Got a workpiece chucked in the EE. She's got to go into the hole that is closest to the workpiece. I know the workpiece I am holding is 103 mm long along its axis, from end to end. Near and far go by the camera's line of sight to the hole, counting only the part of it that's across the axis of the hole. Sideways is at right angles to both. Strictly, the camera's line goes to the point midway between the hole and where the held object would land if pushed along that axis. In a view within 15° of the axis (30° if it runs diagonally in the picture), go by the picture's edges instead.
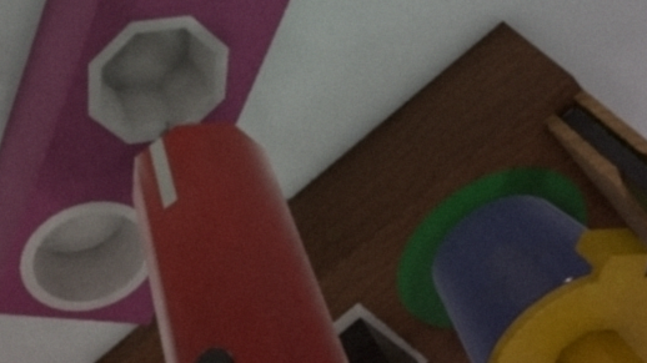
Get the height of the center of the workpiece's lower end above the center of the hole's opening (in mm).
24
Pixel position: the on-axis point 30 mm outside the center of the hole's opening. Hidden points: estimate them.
(190, 140)
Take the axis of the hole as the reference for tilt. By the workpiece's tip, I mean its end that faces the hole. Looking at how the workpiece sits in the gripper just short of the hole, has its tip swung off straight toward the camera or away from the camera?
Its tip has swung 2.4° toward the camera.
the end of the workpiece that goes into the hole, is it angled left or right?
right
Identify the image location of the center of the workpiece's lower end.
(187, 134)
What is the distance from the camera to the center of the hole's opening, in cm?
27.9 cm
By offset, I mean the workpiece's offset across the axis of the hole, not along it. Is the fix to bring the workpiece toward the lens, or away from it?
Toward the lens, 3 mm.
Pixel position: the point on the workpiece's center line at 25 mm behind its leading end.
(206, 200)
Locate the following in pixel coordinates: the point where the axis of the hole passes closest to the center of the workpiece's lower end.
(182, 127)
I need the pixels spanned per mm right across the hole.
3.4
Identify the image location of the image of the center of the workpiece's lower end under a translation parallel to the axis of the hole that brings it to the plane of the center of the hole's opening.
(162, 88)
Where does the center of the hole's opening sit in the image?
(158, 81)
